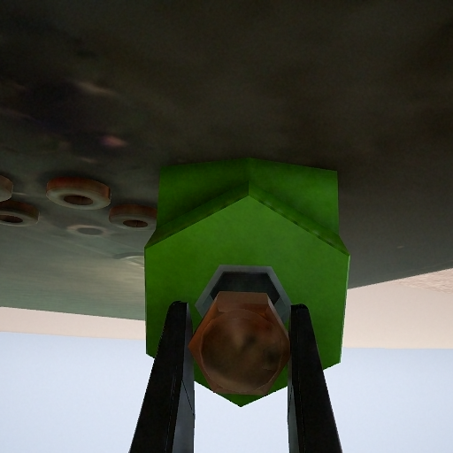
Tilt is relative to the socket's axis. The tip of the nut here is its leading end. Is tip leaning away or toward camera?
away
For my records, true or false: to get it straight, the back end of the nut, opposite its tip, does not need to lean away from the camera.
False
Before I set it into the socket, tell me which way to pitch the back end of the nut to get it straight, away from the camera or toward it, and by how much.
Away from the camera by 13°
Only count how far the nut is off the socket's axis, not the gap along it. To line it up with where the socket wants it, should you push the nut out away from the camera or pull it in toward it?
Push out
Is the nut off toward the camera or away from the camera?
toward the camera
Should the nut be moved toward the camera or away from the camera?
away from the camera
